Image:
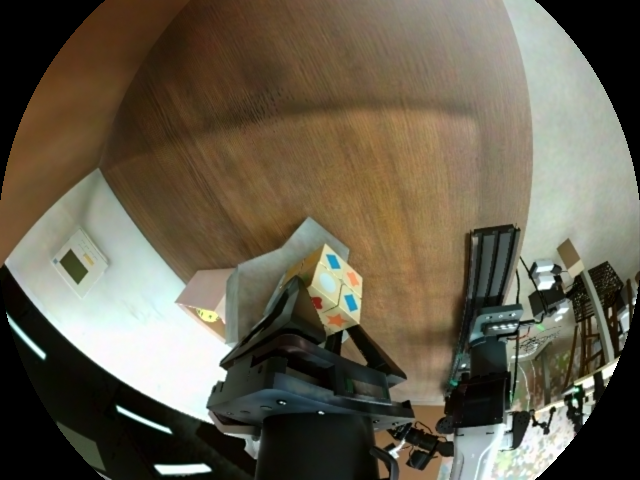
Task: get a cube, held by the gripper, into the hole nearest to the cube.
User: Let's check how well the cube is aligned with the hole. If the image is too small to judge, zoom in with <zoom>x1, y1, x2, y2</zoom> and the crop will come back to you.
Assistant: <zoom>220, 230, 360, 370</zoom>
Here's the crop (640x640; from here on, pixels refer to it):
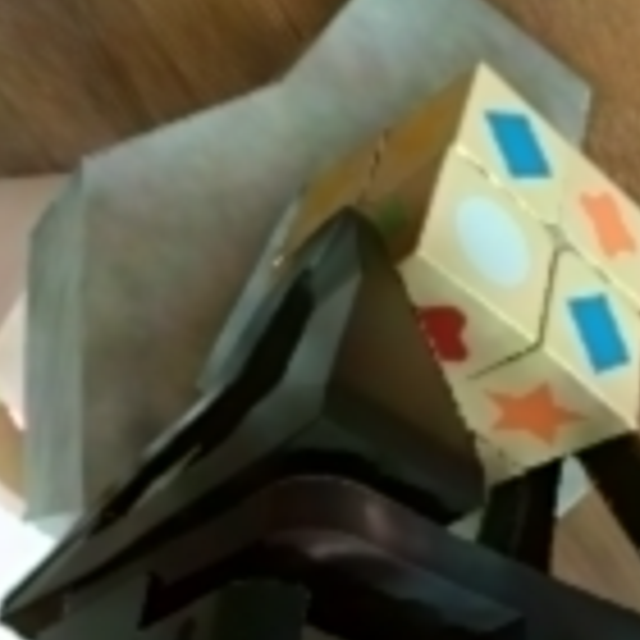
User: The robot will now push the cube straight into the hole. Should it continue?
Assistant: Not yet. Swing the cube's tail end 2° toward the bottom of the picture and 12° nearer to the camera, pivoting on its leading end. Shift the cube 2.9 mm further from the camera. Then guide it straight in.
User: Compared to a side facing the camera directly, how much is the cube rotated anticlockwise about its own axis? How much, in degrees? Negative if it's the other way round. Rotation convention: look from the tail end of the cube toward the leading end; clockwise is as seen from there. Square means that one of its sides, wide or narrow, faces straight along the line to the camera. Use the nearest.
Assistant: +33
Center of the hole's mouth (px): [356, 345]
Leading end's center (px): [366, 340]
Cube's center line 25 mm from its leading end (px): [454, 293]
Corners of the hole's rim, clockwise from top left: [304, 178], [490, 309], [414, 517], [193, 385]
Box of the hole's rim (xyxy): [193, 178, 490, 517]
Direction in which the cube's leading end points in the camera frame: [-0.69, 0.52, 0.51]
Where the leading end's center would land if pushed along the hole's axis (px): [345, 350]
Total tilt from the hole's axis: 13°
